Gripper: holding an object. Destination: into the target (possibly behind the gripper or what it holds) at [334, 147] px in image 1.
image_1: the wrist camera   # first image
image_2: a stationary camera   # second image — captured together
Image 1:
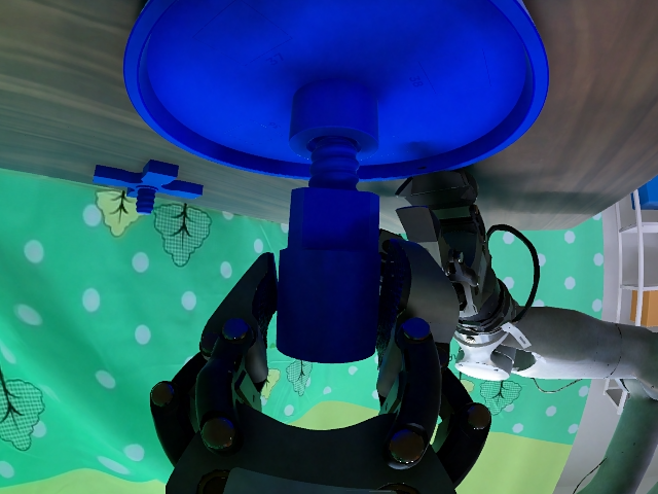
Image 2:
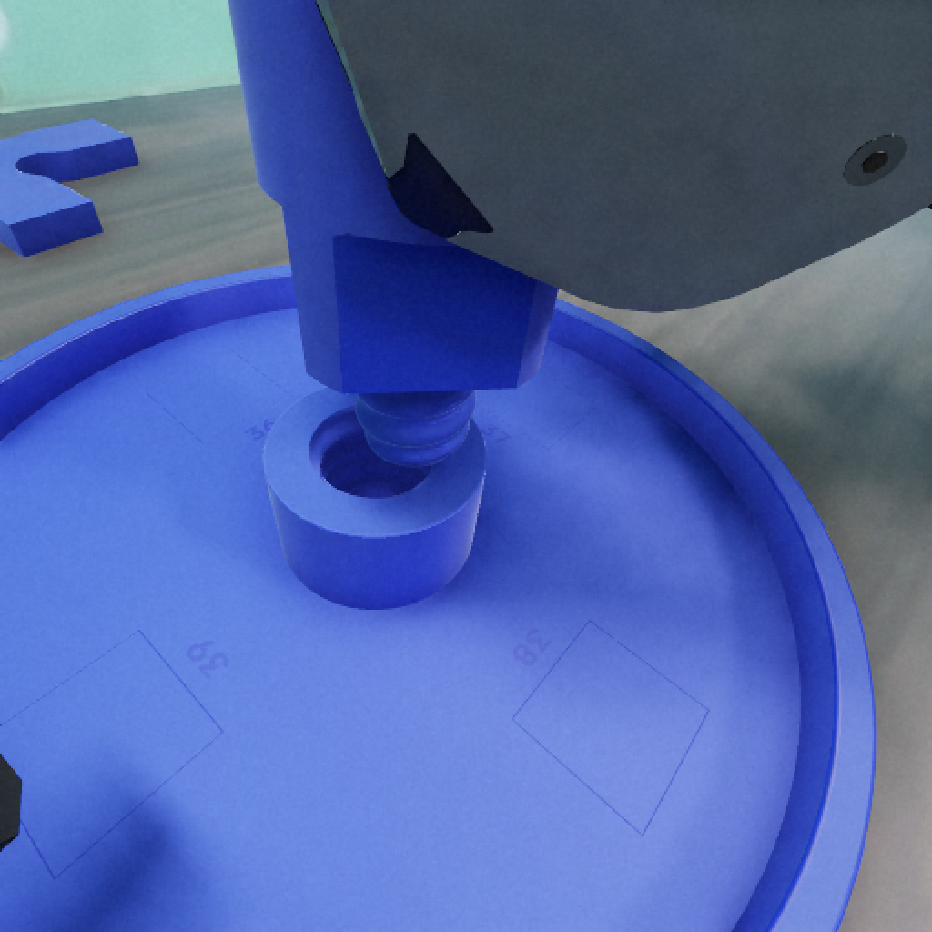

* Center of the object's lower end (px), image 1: (335, 144)
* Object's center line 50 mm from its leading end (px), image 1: (330, 254)
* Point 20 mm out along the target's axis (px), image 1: (332, 186)
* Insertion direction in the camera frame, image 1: [0.03, -1.00, 0.07]
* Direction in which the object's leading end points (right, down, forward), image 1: [0.05, -1.00, 0.07]
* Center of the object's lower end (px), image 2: (412, 439)
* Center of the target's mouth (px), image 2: (376, 447)
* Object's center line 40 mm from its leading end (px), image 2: (419, 240)
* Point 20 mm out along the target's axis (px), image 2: (375, 365)
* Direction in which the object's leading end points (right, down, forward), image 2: [-0.09, 0.69, 0.72]
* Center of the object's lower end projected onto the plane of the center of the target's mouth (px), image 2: (411, 445)
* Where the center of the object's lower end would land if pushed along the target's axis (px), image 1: (335, 141)
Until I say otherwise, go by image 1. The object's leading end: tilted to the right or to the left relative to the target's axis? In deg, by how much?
Right, 1°
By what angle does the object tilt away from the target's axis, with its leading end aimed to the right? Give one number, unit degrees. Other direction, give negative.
1
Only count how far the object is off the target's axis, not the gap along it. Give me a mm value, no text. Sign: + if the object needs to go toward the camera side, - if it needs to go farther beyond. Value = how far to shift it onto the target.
-6.9
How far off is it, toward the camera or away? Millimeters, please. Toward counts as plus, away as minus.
+6.9 mm
